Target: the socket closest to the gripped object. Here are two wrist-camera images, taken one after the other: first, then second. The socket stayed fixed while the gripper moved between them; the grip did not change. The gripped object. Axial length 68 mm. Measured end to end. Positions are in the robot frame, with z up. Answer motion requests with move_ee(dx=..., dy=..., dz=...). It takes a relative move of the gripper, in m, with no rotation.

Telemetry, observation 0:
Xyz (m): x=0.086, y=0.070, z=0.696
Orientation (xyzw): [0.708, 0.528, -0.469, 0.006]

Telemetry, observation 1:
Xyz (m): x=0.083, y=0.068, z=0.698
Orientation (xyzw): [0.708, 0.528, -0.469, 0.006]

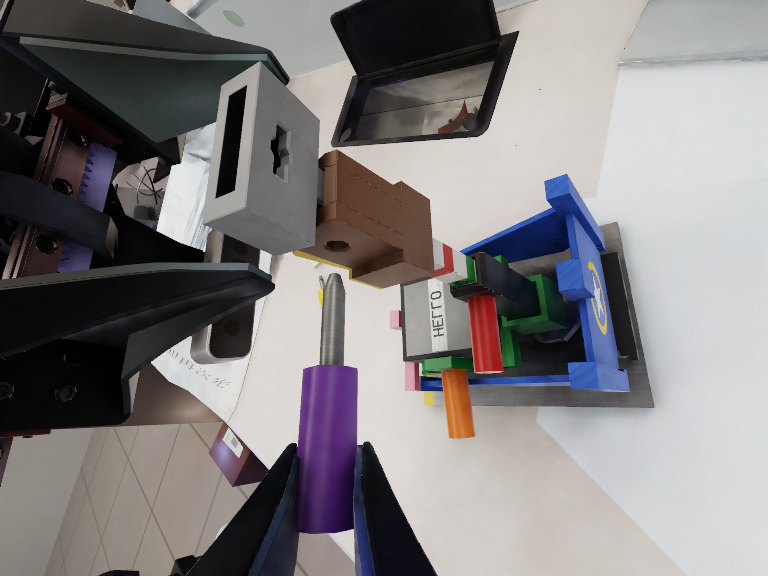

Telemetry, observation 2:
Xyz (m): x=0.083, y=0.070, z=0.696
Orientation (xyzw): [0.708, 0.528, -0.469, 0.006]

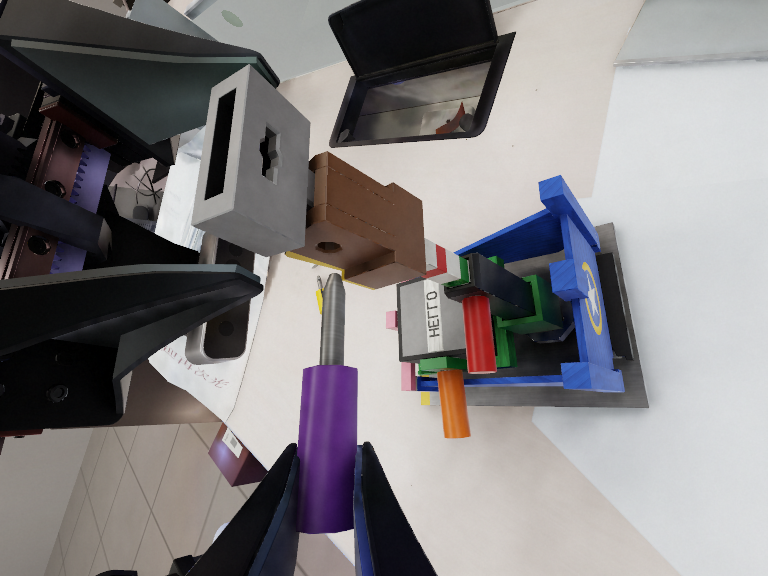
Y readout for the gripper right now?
0.070
